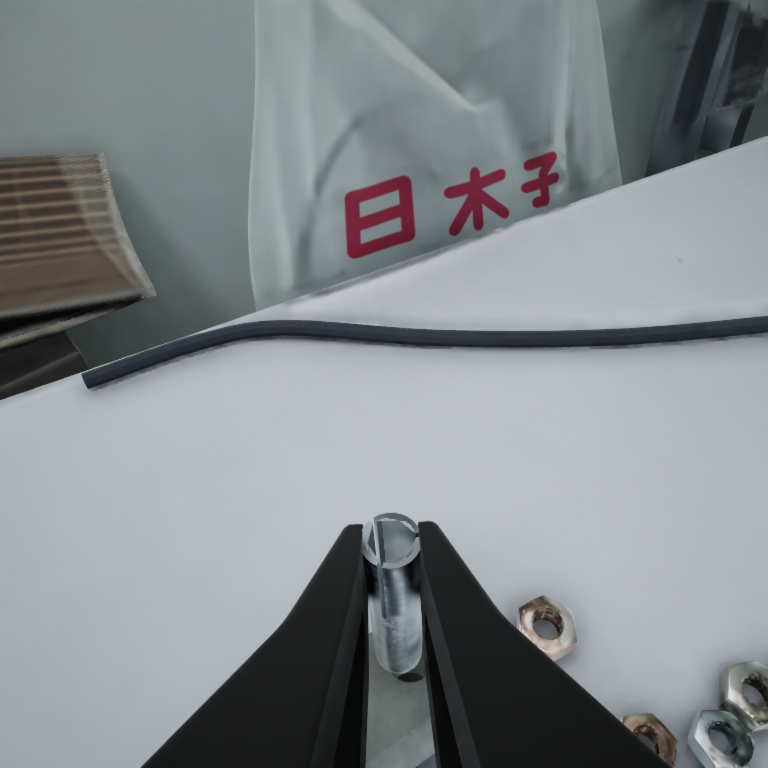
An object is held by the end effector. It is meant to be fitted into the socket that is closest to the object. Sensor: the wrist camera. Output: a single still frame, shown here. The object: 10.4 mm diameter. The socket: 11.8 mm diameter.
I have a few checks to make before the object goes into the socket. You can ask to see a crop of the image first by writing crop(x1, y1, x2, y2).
crop(290, 550, 480, 740)
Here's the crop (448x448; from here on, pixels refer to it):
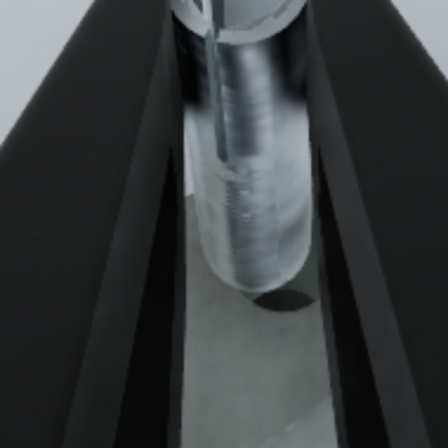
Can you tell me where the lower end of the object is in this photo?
(256, 233)
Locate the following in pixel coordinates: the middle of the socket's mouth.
(282, 251)
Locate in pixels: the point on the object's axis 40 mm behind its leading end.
(240, 23)
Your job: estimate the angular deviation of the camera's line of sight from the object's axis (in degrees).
20.9 deg
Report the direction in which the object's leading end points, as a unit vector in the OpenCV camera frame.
[0.05, 0.71, 0.71]
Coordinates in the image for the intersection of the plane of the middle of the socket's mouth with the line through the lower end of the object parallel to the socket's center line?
(259, 288)
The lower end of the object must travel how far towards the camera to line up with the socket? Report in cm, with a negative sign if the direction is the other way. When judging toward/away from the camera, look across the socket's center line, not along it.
-0.36
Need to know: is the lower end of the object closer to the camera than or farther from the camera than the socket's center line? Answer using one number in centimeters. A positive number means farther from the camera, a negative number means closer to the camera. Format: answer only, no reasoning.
-0.36
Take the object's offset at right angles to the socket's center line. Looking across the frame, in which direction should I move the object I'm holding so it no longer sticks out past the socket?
To the right.
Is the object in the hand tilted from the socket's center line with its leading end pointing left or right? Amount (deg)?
Right, 0.3 deg
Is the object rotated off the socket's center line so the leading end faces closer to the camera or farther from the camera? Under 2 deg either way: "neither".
neither
